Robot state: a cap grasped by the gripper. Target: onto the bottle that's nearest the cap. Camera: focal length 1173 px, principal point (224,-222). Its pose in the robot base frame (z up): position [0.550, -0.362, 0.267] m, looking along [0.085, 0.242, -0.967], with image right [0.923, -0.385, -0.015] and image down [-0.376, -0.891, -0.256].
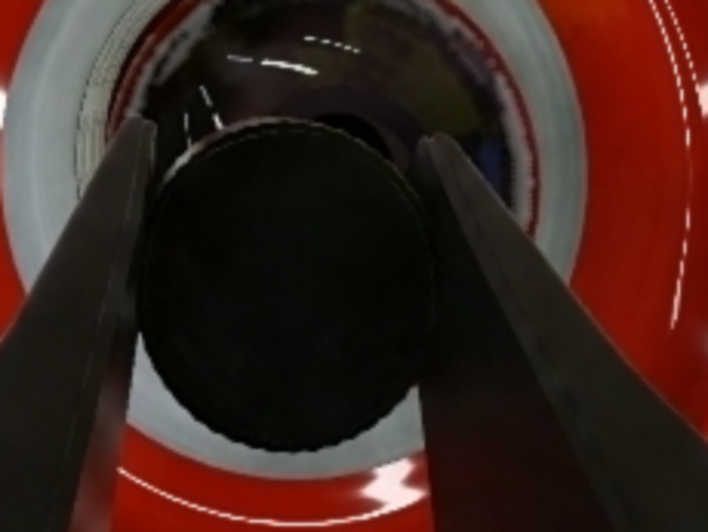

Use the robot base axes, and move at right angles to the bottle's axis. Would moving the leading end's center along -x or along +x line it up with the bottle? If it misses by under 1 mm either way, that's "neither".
+x
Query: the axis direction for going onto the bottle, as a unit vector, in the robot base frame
[0.00, 0.00, -1.00]
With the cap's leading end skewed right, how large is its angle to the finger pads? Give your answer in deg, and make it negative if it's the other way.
0
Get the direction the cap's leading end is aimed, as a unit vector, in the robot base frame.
[-0.05, -0.01, -1.00]
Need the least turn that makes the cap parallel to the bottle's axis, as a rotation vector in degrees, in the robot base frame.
[1, -3, 0]
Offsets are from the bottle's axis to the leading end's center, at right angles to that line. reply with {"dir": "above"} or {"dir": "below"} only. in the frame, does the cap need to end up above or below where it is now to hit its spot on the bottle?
{"dir": "above"}
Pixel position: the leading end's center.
(274,254)
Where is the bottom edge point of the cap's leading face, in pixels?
(276,404)
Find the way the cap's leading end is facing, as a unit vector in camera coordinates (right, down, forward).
[-0.03, 0.29, 0.96]
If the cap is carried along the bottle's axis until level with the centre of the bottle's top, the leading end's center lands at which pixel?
(273,249)
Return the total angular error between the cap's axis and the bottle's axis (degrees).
3°
